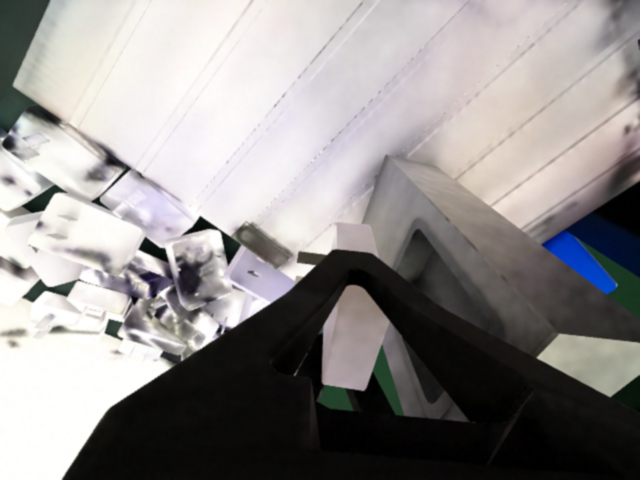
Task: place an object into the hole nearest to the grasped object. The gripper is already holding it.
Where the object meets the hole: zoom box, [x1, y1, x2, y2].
[240, 150, 540, 450]
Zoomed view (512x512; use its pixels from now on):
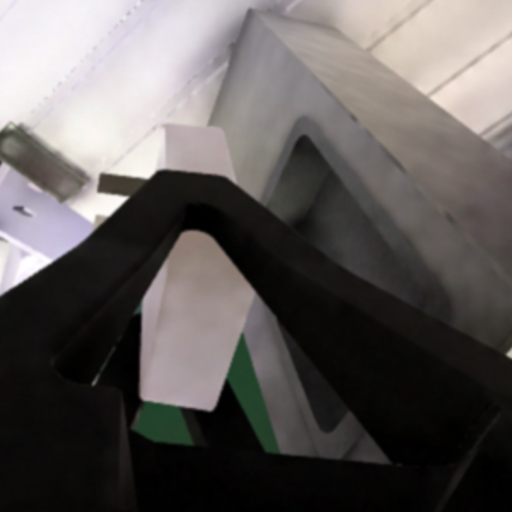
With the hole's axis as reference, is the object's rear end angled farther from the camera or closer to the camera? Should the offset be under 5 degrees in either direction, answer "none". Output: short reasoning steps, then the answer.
Leading end at (217, 252)
10 mm back along its center line: (173, 247)
If it were straight, that would be at (174, 247)
The difference has a component of 2.1 px farther from the camera
At about 1.3 px/mm, that's 2.1 / 1.3 = 1.6 mm
Its rear end leans asin(1.6 / 10) = 9° that way, so its leading end points closer to the camera
So: Farther
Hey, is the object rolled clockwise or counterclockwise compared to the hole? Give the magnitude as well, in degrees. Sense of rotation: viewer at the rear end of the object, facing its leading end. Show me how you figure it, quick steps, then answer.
Across its leading end, its midline runs from (201, 311) to (237, 182)
Matched to the hole, that would run from (201, 310) to (237, 182)
So it's rolled about 1° counterclockwise
So: 1 degree counterclockwise
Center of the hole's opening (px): (311, 266)
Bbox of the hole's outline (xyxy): [247, 128, 432, 443]
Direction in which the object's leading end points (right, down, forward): [0.99, 0.13, 0.03]
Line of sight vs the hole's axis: 58 degrees
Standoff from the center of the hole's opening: 23.0 mm
